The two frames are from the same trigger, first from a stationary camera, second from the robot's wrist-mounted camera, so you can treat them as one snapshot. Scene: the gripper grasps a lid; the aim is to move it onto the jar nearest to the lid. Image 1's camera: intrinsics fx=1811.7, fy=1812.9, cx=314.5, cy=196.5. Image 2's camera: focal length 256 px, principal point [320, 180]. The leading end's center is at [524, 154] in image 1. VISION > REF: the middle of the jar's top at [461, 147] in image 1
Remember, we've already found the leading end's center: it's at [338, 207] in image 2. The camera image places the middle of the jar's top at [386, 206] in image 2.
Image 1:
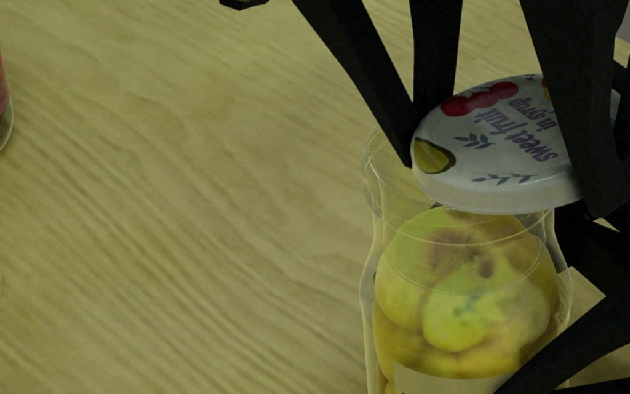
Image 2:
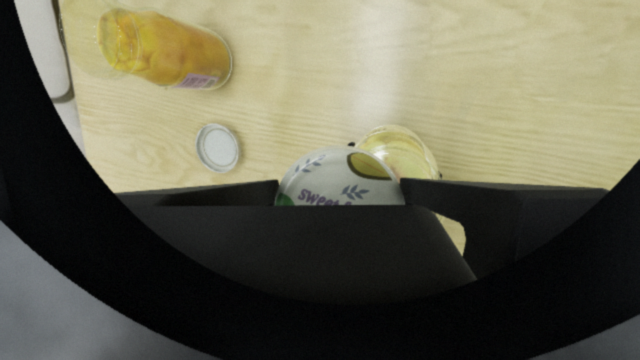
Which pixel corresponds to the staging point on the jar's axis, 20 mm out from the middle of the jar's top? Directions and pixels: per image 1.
[460, 87]
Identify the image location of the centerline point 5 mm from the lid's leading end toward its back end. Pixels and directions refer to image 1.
[521, 137]
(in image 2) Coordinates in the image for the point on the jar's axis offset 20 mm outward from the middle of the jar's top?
[385, 224]
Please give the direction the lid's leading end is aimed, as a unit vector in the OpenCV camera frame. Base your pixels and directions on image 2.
[0.09, -0.28, 0.96]
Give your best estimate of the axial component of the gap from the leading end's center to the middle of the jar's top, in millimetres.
8.2
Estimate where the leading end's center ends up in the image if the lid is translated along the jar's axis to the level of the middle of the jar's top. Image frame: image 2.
[341, 200]
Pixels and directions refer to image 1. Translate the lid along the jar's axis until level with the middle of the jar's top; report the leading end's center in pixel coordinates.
[524, 178]
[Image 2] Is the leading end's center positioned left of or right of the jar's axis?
Left
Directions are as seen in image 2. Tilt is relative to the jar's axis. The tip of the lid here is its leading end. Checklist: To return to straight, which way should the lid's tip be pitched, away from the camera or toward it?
The tip should be pitched 3° toward the camera.
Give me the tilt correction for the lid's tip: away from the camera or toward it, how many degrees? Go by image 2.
Toward the camera, 3°
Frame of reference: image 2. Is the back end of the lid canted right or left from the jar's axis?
Right
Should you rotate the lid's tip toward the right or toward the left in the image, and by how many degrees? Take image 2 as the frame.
Toward the right, 10°
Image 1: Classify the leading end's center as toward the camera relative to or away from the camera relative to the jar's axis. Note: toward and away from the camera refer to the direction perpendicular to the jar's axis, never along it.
Toward
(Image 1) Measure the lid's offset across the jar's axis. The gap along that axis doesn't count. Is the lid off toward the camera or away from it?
toward
